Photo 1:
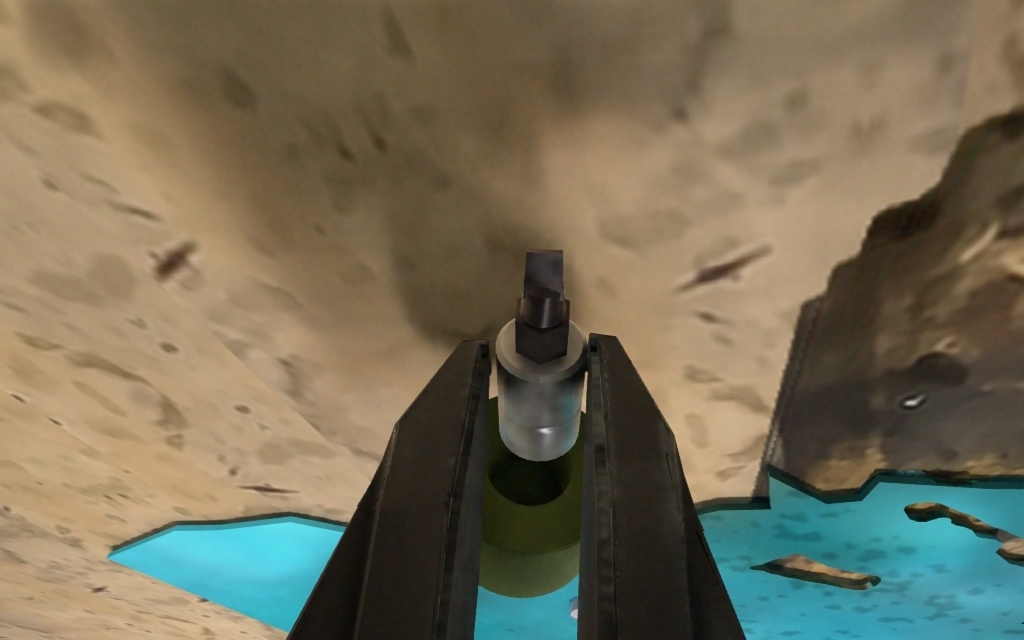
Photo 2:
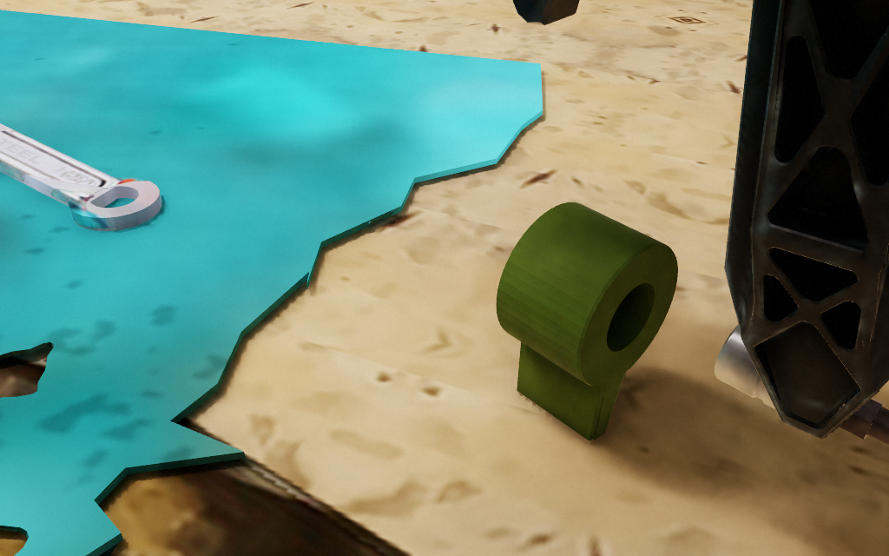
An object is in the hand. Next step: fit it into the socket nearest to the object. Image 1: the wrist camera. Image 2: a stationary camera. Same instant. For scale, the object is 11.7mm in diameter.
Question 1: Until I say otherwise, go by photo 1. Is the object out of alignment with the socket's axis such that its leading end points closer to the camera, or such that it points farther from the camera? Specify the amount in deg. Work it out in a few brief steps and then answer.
Leading end at (538, 428)
30 mm back along its center line: (543, 283)
If it were straight, that would be at (563, 290)
The difference has a component of 3.5 px farther from the camera
At about 6.3 px/mm, that's 3.5 / 6.3 = 0.6 mm
Its rear end leans asin(0.6 / 30) = 1° that way, so its leading end points closer to the camera
Final answer: Closer, 1 deg

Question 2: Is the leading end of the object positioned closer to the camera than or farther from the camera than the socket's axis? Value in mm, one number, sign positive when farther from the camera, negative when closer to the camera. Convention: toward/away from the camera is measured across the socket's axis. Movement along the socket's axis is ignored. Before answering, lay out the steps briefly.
Photo 1: leading end at (538, 428), socket at (529, 465)
Photo 2: leading end at (730, 348), socket at (631, 317)
Let g be the gap along the axis, d the offset away from photo 1's camera, and s the offset to the right in photo 1
s ≈ 0.5 mm
In photo 1 it looks 5.5 mm out along the axis: 0.48 g + 0.88 d = 5.5
In photo 2 it looks 17.7 mm out along the axis: 0.91 g + 0.23 d - 0.33 s = 17.7
Solving: g = 20.9 mm, d = -5.2 mm
Final answer: -5.2

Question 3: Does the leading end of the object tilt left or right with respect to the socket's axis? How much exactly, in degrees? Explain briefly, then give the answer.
Leading end at (538, 428)
30 mm back along its center line: (543, 283)
If it were straight, that would be at (563, 290)
The difference has a component of 20.8 px left
At about 8.76 px/mm, that's 20.8 / 8.76 = 2.4 mm
Its rear end leans asin(2.4 / 30) = 5° that way, so its leading end points right
Final answer: Right, 5 deg
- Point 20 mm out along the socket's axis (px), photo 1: (540, 402)
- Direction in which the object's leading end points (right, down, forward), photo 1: [0.01, 0.67, 0.74]
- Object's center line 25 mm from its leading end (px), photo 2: (871, 419)
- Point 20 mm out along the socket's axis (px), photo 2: (719, 367)
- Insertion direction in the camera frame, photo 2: [-0.68, -0.43, 0.60]
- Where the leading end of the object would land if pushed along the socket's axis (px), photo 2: (635, 297)
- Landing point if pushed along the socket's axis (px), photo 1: (527, 491)
